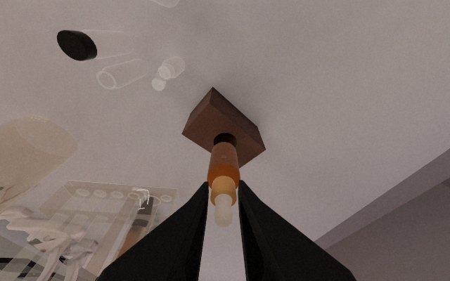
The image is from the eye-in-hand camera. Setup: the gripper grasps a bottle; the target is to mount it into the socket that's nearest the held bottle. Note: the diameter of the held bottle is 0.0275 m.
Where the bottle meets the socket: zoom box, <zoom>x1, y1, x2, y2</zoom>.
<zoom>110, 91, 300, 281</zoom>
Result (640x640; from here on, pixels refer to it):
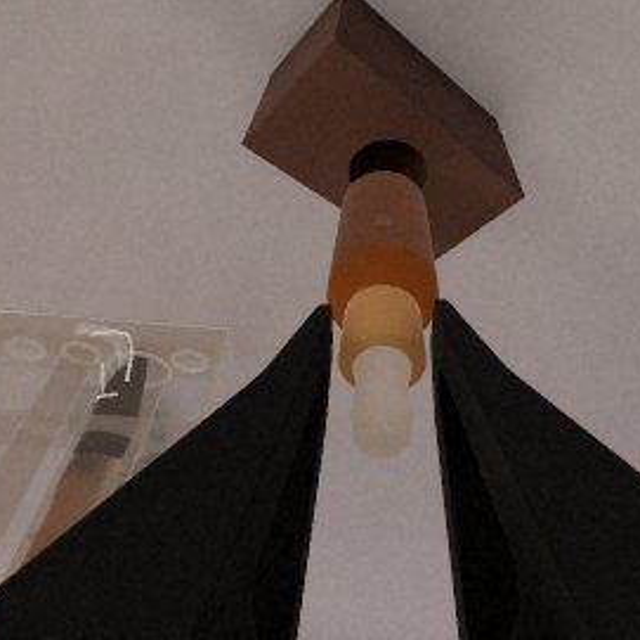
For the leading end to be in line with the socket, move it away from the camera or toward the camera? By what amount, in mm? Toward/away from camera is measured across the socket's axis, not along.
away, 0.2 mm
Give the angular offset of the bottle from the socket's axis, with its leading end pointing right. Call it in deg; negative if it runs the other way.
0
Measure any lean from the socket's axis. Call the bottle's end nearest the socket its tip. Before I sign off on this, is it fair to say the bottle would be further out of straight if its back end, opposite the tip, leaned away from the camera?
No
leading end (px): (383, 207)
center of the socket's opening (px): (388, 173)
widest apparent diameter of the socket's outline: 79 px
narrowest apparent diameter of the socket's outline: 63 px
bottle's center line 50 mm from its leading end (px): (382, 308)
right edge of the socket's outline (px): (427, 172)
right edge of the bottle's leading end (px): (425, 206)
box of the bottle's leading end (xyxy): [341, 169, 424, 242]
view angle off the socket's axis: 37°
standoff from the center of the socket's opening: 18.8 mm
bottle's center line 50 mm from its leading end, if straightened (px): (383, 341)
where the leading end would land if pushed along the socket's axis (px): (383, 172)
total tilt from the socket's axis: 13°
